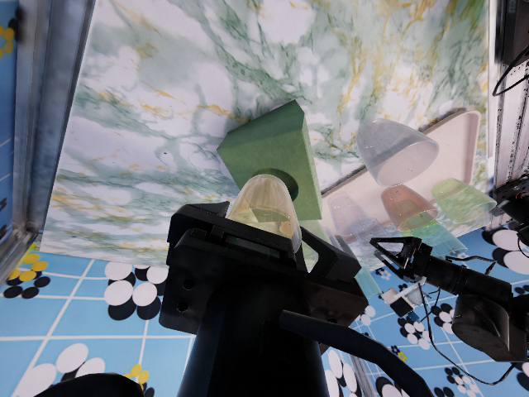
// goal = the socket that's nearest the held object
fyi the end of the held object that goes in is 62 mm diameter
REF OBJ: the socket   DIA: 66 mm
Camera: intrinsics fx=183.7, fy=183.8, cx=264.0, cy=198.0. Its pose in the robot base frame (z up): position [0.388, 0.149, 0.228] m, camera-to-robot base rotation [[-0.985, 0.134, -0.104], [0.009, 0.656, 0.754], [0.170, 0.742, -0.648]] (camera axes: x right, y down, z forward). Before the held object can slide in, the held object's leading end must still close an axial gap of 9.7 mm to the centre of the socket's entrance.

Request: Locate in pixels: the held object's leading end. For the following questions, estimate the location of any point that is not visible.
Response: (265, 193)

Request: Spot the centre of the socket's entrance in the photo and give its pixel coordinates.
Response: (272, 188)

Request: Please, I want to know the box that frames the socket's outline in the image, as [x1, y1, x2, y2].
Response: [248, 168, 298, 206]

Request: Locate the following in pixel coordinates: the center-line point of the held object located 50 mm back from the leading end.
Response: (262, 219)

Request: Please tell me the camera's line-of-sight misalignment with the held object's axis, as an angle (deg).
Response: 33 degrees

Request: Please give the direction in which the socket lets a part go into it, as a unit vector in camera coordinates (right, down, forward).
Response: [0.21, -0.71, 0.67]

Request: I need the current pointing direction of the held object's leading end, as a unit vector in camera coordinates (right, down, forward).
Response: [0.06, -0.56, 0.82]

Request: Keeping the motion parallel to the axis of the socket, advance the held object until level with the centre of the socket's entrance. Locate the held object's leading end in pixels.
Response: (267, 187)

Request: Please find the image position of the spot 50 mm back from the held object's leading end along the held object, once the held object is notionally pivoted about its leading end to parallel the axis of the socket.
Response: (256, 225)

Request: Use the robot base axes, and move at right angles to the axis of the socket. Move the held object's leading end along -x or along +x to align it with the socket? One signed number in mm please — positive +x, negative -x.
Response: -7

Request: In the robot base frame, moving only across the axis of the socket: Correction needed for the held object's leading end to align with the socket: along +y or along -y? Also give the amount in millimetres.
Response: 0 mm

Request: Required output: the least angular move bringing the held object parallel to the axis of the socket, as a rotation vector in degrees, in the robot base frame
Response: [-11, 8, 5]

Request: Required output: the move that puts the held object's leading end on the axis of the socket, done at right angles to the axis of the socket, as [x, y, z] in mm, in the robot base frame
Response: [-7.0, 0.4, 2.8]

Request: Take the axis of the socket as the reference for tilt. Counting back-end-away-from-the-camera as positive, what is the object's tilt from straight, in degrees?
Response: -14 degrees

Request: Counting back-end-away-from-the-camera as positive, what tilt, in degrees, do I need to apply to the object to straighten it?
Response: 14 degrees

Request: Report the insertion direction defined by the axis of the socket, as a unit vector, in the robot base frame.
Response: [-0.37, 0.04, -0.93]
